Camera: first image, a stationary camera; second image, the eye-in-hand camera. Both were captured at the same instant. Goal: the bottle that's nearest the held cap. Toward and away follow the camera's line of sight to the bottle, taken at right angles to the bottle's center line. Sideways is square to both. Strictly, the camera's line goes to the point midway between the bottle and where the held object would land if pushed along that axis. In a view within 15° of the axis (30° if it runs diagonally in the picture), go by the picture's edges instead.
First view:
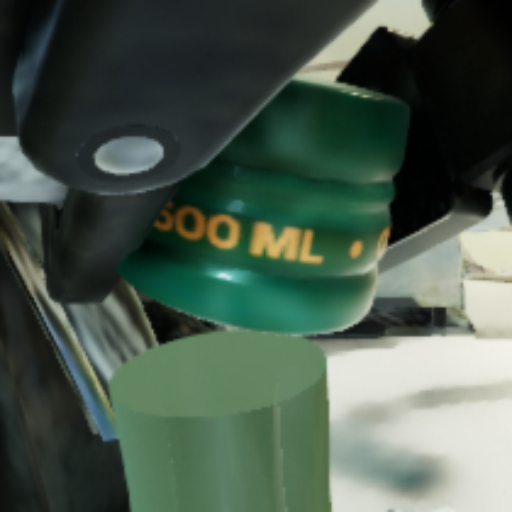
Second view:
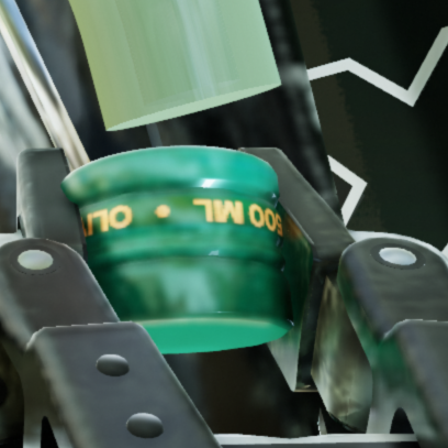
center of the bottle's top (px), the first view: (216, 366)
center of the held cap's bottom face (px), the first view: (239, 274)
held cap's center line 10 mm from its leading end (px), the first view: (251, 189)
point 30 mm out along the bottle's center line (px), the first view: (158, 93)
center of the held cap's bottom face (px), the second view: (165, 178)
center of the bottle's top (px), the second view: (192, 108)
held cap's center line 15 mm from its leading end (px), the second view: (173, 280)
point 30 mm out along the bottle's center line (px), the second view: (247, 312)
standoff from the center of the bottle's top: 8.9 mm
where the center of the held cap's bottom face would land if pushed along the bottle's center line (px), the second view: (149, 120)
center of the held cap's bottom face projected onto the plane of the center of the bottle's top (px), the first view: (249, 347)
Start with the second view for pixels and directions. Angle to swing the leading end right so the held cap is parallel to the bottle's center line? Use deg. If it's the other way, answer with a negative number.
-9
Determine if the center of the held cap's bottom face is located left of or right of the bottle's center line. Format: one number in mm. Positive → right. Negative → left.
-6.3
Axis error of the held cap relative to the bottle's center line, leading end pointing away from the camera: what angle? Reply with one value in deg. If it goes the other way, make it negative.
18
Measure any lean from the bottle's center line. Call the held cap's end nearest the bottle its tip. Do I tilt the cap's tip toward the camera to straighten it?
Yes.
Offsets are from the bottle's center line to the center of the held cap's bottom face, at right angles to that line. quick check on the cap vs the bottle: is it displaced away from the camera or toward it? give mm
away from the camera, 1.6 mm
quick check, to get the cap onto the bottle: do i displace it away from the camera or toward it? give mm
toward the camera, 1.6 mm
